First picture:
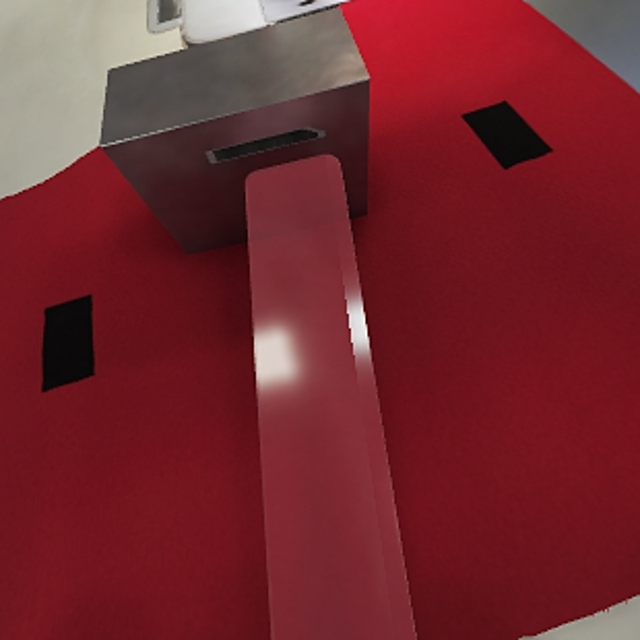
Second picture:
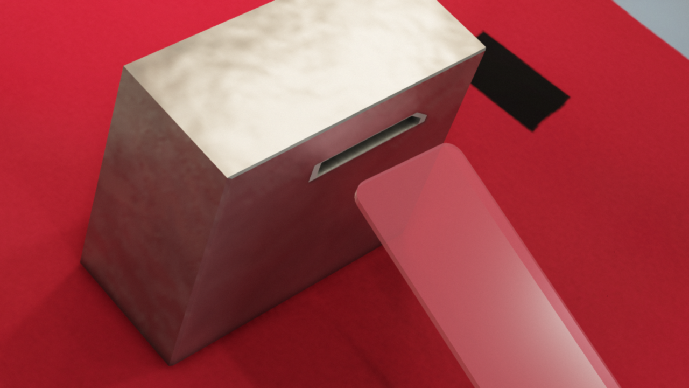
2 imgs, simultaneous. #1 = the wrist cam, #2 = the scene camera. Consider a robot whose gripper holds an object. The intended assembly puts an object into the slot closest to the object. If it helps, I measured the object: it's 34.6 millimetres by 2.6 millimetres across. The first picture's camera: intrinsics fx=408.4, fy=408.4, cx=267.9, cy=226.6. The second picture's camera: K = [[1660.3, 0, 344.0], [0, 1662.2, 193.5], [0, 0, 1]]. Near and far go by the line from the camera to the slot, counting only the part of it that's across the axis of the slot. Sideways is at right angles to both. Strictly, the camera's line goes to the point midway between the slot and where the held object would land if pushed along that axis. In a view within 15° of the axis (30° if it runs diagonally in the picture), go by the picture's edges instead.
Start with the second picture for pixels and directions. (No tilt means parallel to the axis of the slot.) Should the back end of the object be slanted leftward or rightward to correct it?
It should be slanted rightward.

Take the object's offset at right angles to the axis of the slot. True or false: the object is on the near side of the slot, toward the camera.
False

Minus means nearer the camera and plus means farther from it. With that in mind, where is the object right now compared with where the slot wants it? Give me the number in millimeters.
+8.7 mm

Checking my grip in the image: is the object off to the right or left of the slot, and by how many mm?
Right, 2.0 mm

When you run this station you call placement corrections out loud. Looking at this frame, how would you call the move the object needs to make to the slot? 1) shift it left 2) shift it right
1

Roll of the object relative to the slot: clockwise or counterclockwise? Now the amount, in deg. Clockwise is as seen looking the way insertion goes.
counterclockwise, 9°

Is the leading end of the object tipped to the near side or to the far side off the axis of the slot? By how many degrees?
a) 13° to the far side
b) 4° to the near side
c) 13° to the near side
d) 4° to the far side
b

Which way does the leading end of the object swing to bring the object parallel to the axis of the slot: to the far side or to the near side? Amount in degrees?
far side, 4°
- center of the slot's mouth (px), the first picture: (265, 144)
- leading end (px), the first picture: (290, 164)
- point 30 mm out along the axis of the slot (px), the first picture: (278, 212)
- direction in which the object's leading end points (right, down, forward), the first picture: [-0.07, -0.93, 0.37]
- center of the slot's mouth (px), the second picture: (371, 142)
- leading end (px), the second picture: (402, 163)
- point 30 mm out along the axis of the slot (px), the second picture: (448, 220)
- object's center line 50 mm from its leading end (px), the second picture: (505, 320)
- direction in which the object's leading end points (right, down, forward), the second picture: [-0.52, -0.81, 0.28]
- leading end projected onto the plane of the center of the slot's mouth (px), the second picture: (384, 145)
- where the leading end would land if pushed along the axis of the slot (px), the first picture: (287, 149)

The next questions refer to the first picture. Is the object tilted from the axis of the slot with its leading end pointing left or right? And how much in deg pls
right, 5°

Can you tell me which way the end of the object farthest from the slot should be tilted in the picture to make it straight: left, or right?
Right
